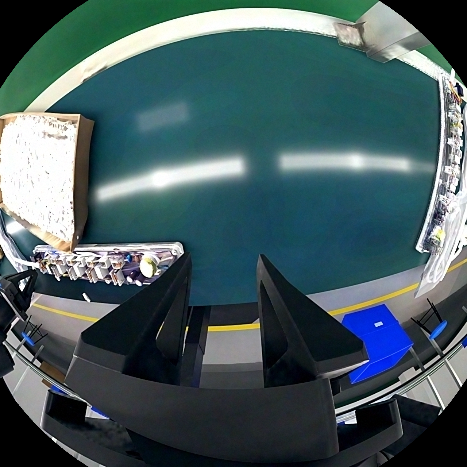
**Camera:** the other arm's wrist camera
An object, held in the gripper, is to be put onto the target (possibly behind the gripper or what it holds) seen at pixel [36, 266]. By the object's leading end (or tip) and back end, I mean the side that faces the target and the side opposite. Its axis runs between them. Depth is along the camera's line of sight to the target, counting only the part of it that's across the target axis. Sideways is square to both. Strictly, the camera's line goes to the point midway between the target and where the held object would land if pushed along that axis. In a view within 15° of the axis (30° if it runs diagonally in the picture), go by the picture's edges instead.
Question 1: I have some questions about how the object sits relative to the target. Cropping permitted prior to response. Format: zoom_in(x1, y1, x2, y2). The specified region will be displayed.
zoom_in(0, 210, 100, 310)
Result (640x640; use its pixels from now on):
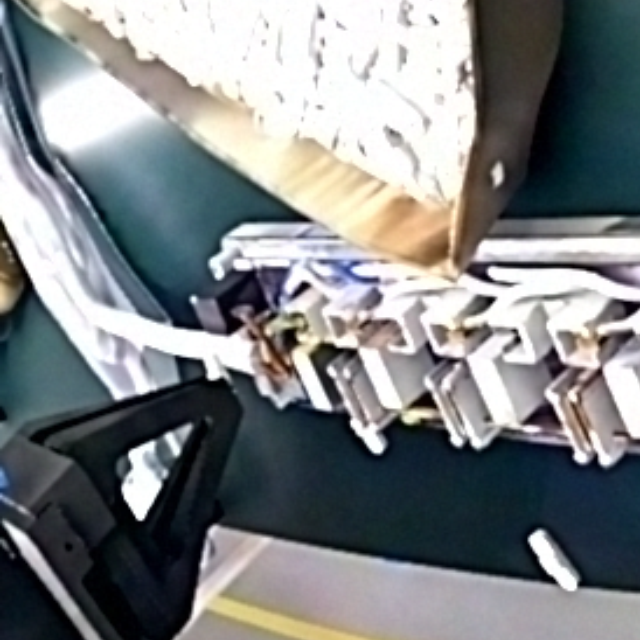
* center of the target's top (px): (231, 361)
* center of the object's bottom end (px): (224, 377)
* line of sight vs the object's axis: 68 degrees
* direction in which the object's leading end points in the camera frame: [0.02, -0.38, 0.92]
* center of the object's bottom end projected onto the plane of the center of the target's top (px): (233, 369)
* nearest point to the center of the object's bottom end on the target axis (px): (222, 368)
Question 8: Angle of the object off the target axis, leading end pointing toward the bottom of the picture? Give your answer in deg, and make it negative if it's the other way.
+1
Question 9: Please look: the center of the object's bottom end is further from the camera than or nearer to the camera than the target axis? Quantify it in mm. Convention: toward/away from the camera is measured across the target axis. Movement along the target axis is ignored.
Hard to tell from this view: somewhere between 5.0 mm nearer and 5.0 mm further. I'd look again from closer, or from another side.
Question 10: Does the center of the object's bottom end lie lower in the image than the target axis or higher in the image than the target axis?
lower
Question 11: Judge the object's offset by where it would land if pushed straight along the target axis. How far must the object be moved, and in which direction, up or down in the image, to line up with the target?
2.7 mm up
